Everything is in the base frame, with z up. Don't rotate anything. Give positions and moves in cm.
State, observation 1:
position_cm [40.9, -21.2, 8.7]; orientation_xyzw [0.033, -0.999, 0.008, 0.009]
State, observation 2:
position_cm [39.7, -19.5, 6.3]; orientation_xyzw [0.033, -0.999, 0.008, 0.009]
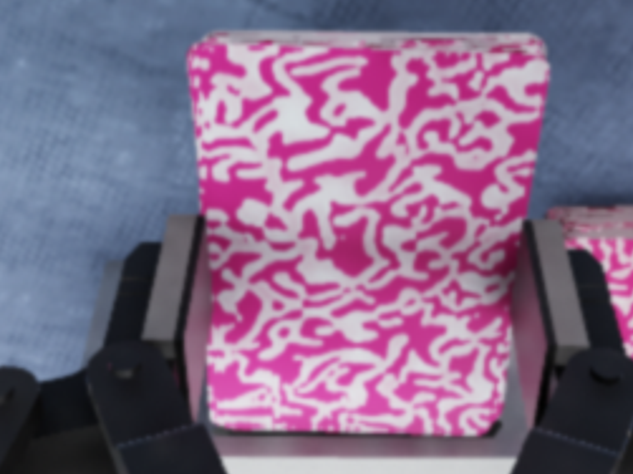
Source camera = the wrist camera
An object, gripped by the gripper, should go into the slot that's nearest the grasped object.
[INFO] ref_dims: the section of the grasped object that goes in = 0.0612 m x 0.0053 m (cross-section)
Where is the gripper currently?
[39.7, -19.5, 6.3]
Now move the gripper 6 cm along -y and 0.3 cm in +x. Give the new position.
[40.0, -25.5, 6.3]
